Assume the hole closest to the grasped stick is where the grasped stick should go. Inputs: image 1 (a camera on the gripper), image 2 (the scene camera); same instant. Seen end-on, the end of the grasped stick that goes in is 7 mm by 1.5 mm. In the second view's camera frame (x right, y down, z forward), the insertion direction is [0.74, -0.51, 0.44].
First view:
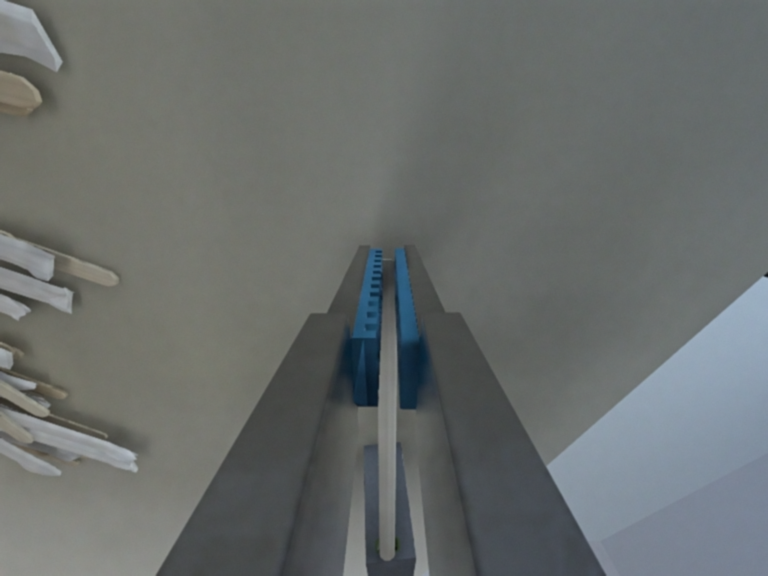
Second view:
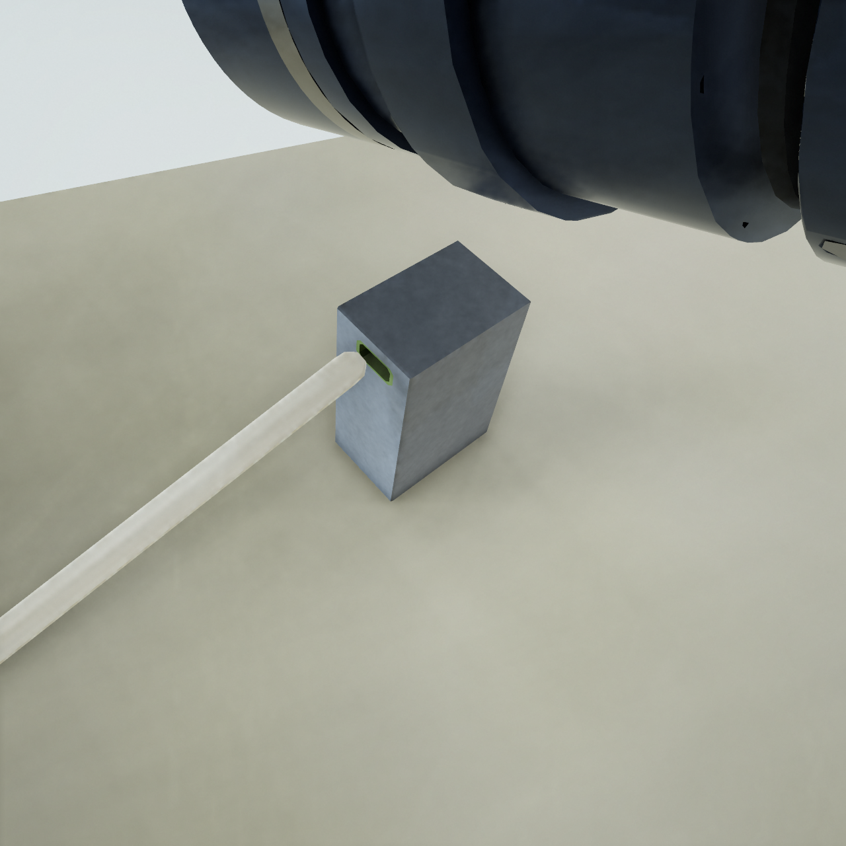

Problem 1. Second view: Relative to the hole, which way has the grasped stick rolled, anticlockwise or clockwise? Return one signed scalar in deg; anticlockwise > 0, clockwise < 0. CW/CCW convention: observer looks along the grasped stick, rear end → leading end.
-4.9
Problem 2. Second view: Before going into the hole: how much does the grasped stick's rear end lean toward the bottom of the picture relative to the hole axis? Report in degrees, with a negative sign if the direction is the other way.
6.7
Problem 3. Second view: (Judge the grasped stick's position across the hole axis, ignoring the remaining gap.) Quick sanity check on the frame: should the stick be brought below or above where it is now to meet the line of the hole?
Below
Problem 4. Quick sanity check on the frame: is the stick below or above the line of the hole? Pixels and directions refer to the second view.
Above
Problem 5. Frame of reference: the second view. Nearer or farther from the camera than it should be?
nearer
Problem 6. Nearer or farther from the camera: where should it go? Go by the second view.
farther
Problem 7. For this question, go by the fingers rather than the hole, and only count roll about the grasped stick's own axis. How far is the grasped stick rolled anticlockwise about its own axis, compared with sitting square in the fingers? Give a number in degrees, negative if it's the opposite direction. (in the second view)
0.8
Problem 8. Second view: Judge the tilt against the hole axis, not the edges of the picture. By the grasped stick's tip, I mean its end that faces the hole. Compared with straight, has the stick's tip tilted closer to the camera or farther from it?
Closer to the camera.
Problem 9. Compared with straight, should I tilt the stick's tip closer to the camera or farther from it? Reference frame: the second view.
Farther from the camera.
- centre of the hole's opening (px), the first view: [387, 544]
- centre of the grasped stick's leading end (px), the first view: [387, 558]
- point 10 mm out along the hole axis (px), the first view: [387, 538]
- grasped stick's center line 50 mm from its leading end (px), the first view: [387, 474]
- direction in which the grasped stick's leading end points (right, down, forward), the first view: [0.00, 0.97, 0.26]
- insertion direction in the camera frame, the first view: [0.02, 0.85, 0.53]
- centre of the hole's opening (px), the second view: [374, 362]
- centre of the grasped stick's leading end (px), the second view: [362, 357]
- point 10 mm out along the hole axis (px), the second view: [337, 385]
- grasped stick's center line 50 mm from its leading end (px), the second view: [160, 515]
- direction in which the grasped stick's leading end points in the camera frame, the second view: [0.76, -0.62, 0.16]
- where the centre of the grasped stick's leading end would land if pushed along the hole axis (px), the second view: [378, 348]
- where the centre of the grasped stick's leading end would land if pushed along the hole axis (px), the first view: [387, 561]
